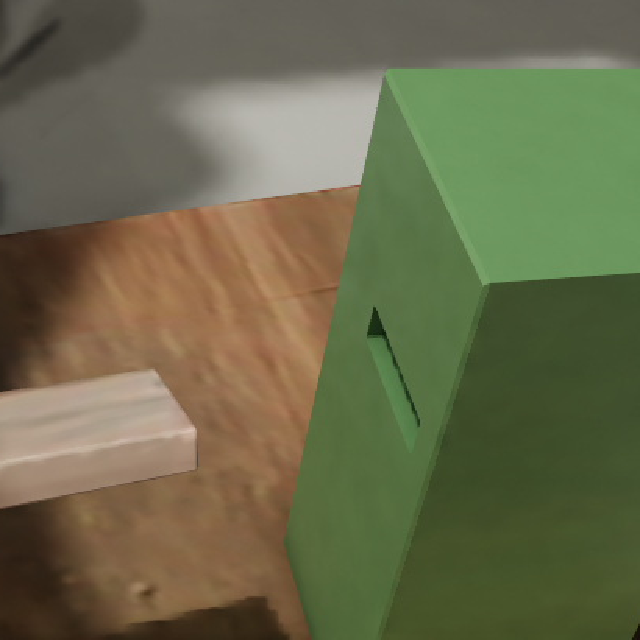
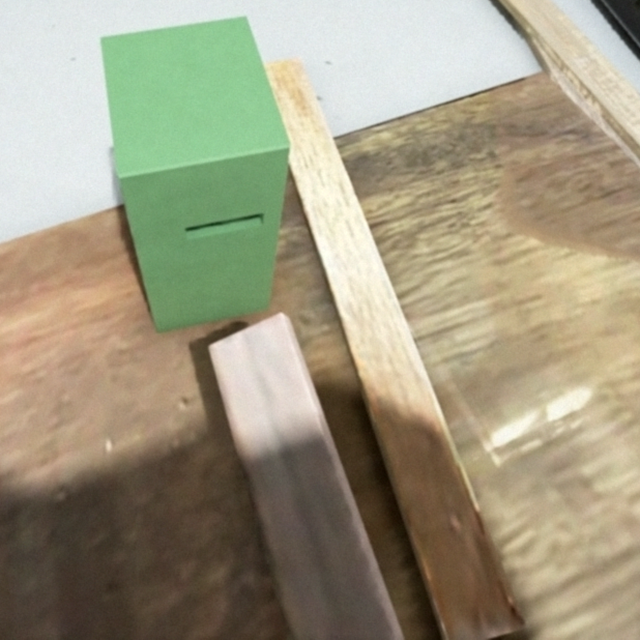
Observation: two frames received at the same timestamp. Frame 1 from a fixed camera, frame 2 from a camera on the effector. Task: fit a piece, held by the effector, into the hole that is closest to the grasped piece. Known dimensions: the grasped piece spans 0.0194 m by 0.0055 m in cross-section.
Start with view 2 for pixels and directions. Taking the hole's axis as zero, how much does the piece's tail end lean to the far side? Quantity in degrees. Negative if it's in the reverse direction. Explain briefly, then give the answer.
If it were straight, the piece would be seen about 71° from end-on
It's seen about 73° from end-on
Its tail end leans 73 - 71 = 2° to the far side, so its leading end points to the near side
Answer: 2

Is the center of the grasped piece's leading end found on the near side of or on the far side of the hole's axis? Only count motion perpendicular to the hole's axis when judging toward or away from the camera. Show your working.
View 2: leading end at (248, 330), hole at (224, 226)
View 1: leading end at (176, 417), hole at (392, 378)
Let g be the gap along the axis, d the offset away from view 2's camera, and s the offset to the right in view 2
s ≈ -0.4 mm
In view 2 it looks 24.5 mm out along the axis: 0.88 g + 0.47 d = 24.5
In view 1 it looks 2.0 mm across the axis (down is positive): 0.74 d + 0.67 s = 2.0
Solving: g = 26.2 mm, d = 3.1 mm
Answer: far side

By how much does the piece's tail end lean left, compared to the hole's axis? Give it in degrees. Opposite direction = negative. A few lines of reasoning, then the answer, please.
Leading end at (248, 330)
50 mm back along its center line: (330, 591)
If it were straight, that would be at (311, 597)
The difference has a component of 19.4 px right
At about 5.44 px/mm, that's 19.4 / 5.44 = 3.6 mm
Its tail end leans asin(3.6 / 50) = 4° that way, so its leading end points left
Answer: -4

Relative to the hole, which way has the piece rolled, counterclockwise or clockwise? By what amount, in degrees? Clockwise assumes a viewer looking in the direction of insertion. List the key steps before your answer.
Across its leading end, its midline runs from (212, 347) to (285, 313)
Matched to the hole, that would run from (208, 342) to (287, 319)
So it's rolled about 25° counterclockwise
Answer: counterclockwise, 25 deg
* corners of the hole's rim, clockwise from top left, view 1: (374, 304), (420, 422), (410, 456), (366, 338)
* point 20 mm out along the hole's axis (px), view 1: (231, 394)
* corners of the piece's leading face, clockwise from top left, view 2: (207, 345), (281, 311), (288, 316), (216, 349)
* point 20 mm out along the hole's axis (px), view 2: (242, 300)
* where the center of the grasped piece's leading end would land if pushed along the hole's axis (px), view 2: (224, 232)
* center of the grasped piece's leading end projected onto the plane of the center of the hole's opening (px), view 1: (387, 394)
